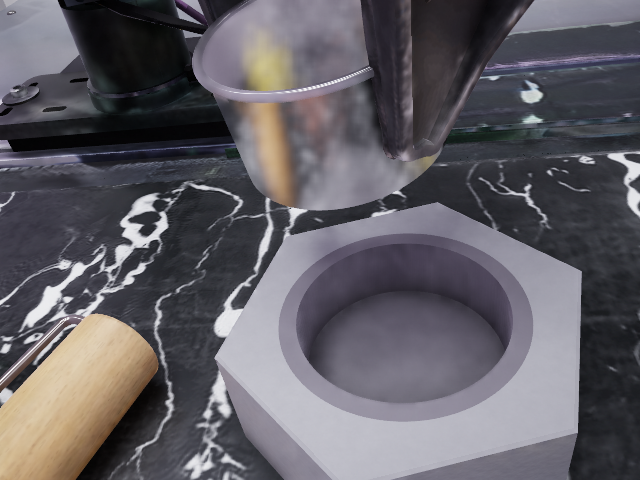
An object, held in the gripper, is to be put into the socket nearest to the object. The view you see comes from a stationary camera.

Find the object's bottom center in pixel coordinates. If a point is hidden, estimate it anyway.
(344, 138)
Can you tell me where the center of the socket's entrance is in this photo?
(401, 312)
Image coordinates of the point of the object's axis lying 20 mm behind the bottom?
(327, 75)
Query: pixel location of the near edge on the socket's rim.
(413, 402)
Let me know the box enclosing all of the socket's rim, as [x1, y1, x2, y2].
[296, 243, 512, 403]
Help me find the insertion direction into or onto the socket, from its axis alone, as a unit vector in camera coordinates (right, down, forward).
[0.14, 0.77, 0.63]
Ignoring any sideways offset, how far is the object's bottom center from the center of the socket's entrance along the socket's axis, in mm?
39.4 mm
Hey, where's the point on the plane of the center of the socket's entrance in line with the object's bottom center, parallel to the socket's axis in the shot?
(358, 246)
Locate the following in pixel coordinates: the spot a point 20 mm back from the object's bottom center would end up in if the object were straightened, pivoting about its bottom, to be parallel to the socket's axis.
(335, 70)
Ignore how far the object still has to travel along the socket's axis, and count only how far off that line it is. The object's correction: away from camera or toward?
Toward the camera.
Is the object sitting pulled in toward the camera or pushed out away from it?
Pushed out away from the camera, 30.4 mm.
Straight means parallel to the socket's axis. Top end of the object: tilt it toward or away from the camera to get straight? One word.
away
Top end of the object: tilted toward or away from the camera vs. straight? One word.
toward
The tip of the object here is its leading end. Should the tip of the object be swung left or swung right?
It should be swung left.
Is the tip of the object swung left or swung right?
It's swung right.
